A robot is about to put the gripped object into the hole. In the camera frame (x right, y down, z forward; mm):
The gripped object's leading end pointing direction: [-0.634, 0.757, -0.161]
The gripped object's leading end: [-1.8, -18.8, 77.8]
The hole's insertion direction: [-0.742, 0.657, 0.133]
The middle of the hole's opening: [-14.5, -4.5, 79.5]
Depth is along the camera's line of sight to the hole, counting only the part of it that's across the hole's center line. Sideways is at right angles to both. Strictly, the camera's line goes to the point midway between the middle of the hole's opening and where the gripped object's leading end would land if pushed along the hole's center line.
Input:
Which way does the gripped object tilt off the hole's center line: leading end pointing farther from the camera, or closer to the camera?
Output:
closer
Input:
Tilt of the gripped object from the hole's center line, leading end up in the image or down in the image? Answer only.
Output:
down
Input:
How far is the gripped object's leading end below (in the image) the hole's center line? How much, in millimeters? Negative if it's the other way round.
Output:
-2.1
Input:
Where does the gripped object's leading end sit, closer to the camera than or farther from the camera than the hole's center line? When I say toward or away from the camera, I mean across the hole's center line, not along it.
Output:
farther
